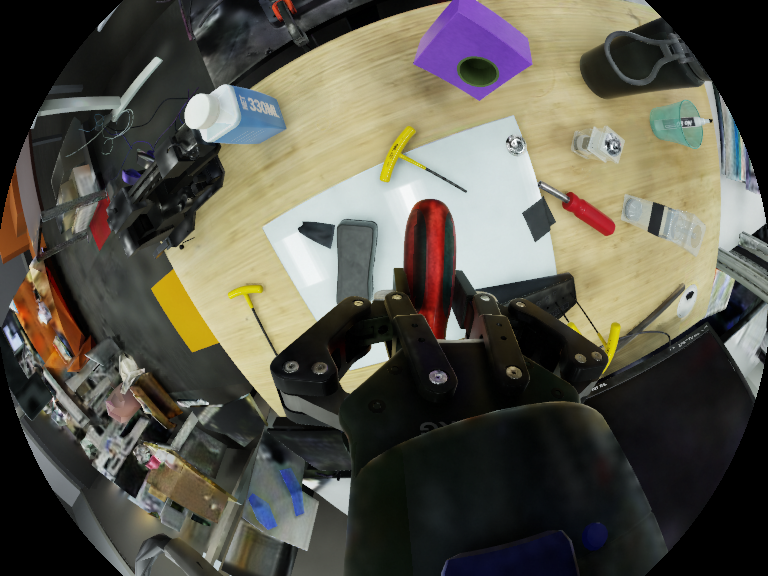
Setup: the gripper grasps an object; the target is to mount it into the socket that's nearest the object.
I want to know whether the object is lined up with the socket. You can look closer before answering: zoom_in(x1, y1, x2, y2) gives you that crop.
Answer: zoom_in(220, 0, 650, 430)
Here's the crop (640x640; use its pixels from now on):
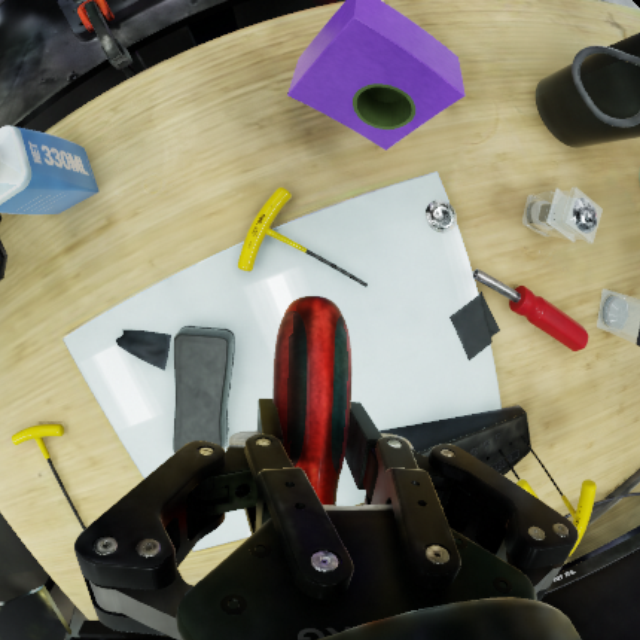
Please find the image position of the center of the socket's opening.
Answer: [383, 107]
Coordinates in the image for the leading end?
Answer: [313, 300]
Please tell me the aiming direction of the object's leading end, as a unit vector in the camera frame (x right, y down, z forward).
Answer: [0.05, -0.99, 0.09]
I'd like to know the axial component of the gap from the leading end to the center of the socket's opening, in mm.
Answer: 158 mm
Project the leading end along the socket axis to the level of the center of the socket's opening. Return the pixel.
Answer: [349, 88]
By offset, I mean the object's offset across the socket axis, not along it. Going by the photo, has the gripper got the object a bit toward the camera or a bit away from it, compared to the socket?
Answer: A bit toward the camera, 12 mm.
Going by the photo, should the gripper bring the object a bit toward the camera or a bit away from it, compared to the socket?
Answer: A bit away from the camera, 12 mm.
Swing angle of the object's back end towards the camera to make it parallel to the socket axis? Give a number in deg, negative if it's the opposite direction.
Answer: -1
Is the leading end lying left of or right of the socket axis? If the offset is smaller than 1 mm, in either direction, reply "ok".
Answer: left
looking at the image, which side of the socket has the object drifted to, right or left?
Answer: left
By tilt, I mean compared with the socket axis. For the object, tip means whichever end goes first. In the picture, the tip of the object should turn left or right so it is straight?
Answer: right
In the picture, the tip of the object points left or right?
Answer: left
